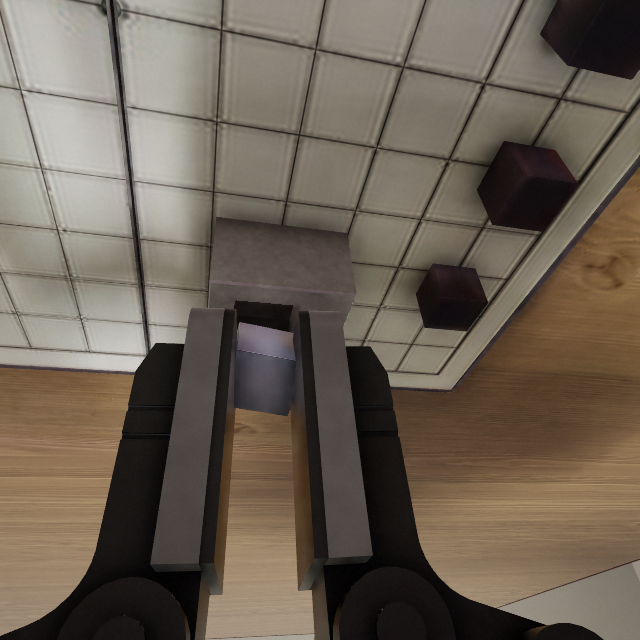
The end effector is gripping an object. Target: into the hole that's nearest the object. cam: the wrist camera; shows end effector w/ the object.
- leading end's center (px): [262, 353]
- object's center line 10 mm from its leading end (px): [263, 382]
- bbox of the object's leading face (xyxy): [227, 321, 299, 384]
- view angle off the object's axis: 28°
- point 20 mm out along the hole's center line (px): [263, 416]
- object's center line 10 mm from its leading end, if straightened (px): [262, 401]
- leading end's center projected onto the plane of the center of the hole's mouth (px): [263, 323]

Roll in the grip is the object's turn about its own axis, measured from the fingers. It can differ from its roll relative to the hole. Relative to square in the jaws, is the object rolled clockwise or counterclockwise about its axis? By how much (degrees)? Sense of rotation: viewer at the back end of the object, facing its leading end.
clockwise, 11°

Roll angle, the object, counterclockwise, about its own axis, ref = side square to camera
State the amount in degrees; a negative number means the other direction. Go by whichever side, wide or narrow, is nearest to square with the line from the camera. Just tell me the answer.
-14

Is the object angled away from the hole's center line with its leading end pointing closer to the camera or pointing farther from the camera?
farther

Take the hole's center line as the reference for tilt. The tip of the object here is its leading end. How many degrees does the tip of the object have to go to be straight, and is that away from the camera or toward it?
27°, toward the camera

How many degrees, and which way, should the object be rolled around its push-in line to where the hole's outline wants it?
6° counterclockwise.

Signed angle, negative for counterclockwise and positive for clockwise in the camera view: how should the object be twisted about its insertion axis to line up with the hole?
-6°
